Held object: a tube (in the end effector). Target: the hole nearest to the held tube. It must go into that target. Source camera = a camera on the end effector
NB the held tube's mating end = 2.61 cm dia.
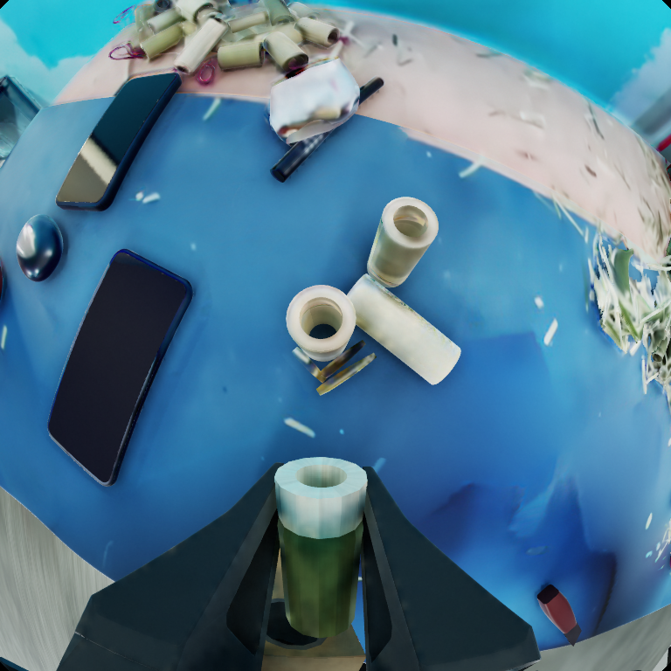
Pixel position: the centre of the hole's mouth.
(290, 622)

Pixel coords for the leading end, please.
(320, 612)

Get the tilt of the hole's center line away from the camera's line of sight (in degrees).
46 degrees

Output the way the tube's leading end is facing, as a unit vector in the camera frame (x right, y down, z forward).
[-0.02, 1.00, 0.04]

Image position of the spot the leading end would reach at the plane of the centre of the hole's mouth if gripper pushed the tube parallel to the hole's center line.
(312, 632)

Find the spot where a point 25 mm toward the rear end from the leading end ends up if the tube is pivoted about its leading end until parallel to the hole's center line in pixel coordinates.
(337, 565)

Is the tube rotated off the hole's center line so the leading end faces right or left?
Right

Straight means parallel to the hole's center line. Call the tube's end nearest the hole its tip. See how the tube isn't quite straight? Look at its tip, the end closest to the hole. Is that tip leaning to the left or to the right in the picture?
Right

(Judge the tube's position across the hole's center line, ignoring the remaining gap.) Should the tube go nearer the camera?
No

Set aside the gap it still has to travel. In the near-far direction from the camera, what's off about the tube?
It's too near the camera.

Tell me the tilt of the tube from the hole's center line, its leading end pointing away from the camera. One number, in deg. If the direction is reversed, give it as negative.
12

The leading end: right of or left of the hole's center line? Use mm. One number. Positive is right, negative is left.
9.8

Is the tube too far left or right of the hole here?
right

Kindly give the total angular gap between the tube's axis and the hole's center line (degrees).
17 degrees
